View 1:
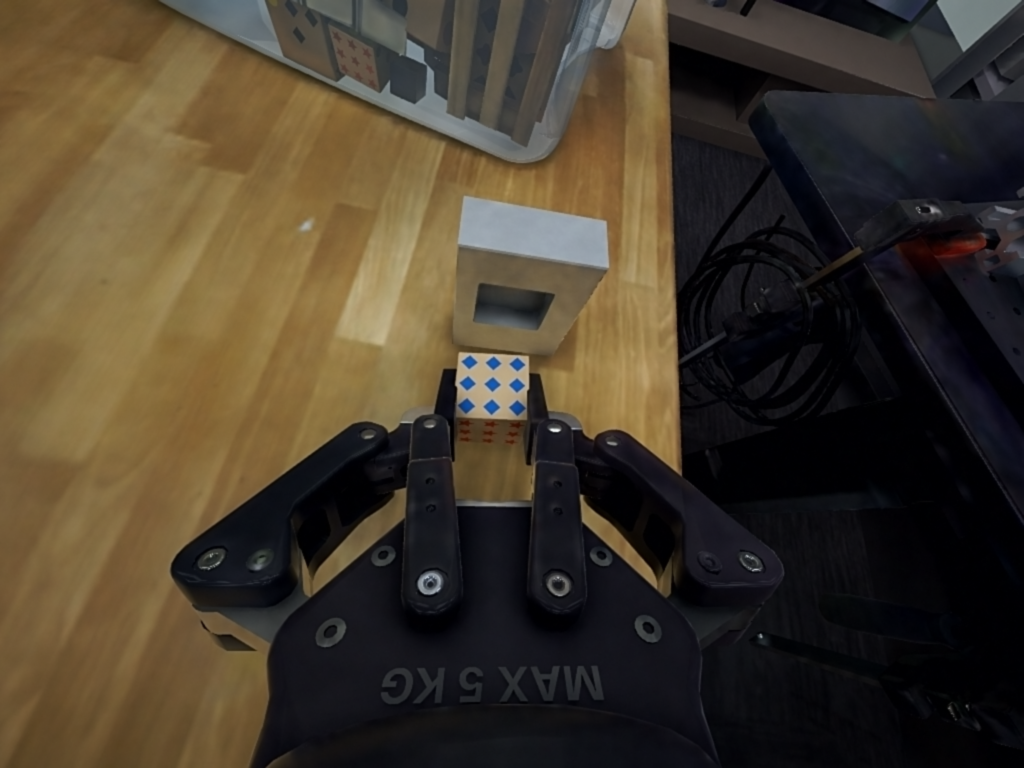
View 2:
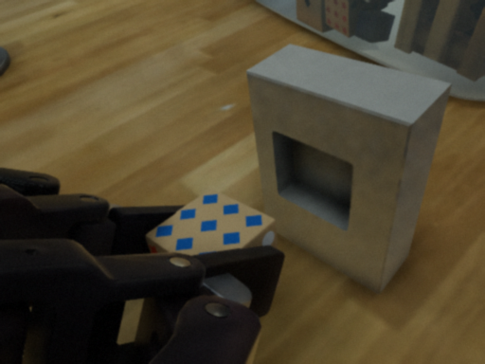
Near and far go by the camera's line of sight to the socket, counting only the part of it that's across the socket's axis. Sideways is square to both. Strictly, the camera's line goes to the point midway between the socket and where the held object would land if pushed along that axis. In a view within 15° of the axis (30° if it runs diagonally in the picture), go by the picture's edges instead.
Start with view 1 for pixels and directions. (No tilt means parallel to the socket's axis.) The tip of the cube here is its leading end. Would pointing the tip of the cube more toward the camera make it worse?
No
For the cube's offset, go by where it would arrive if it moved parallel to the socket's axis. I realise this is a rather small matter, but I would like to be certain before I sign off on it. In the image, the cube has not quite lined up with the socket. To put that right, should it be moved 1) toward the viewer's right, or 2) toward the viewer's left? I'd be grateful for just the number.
1
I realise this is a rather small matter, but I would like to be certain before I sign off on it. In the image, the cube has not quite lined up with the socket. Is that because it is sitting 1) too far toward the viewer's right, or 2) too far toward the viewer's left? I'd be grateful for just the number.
2
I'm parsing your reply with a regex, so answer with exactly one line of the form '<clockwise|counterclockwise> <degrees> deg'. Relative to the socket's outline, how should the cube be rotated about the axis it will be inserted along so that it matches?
clockwise 5 deg
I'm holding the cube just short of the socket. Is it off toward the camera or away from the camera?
It's off away from the camera.
